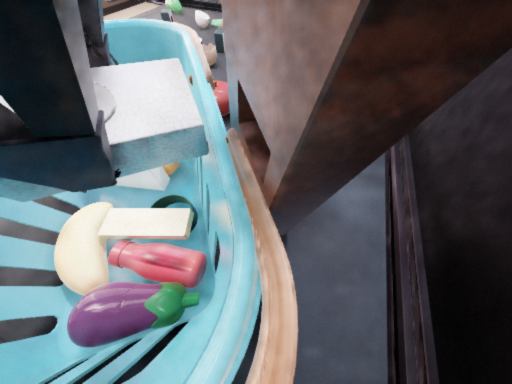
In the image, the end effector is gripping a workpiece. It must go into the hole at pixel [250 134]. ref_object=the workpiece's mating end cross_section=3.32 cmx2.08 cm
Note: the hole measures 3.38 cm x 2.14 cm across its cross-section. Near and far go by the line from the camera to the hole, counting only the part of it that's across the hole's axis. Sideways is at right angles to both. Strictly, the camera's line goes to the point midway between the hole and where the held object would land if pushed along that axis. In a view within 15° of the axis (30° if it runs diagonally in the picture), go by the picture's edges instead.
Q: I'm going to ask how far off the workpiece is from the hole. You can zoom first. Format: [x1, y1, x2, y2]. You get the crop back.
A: [30, 0, 290, 260]
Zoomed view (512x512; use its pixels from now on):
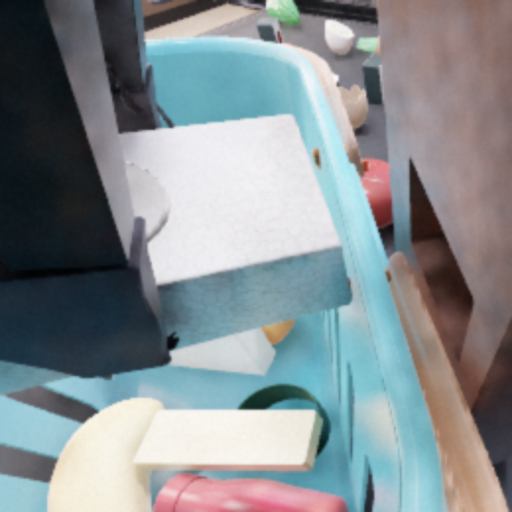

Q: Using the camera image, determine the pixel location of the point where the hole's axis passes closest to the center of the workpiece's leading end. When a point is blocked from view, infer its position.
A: (344, 284)

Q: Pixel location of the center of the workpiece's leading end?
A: (325, 215)

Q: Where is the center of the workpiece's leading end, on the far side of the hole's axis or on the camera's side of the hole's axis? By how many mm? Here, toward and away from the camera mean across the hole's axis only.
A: 19 mm to the far side

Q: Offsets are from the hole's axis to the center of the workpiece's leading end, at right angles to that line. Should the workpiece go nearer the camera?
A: Yes

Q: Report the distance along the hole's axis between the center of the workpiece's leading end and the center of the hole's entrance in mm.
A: 17 mm

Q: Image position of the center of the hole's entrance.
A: (435, 264)

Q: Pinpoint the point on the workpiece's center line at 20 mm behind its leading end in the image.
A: (225, 234)

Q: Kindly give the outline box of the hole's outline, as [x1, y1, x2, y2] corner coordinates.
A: [408, 153, 474, 364]

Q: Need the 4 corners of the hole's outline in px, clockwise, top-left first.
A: (408, 153), (474, 301), (458, 364), (410, 242)

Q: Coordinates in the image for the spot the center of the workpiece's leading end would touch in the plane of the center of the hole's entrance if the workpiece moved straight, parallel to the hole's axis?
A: (403, 201)

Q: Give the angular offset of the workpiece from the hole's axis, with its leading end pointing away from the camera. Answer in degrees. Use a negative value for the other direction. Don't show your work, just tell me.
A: 4

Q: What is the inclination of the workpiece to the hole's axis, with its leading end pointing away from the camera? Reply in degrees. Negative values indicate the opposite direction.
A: 4

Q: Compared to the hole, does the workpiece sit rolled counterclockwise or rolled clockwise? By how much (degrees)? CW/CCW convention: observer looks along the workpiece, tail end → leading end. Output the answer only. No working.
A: 7 degrees clockwise

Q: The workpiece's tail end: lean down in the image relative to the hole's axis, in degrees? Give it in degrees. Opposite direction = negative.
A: 1

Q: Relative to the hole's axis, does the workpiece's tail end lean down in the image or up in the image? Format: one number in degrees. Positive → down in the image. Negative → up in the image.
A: 1

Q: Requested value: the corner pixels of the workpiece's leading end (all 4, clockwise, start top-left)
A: (292, 111), (342, 246), (353, 305), (313, 194)

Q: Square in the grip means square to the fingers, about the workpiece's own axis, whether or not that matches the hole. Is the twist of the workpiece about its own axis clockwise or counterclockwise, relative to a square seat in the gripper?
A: Clockwise
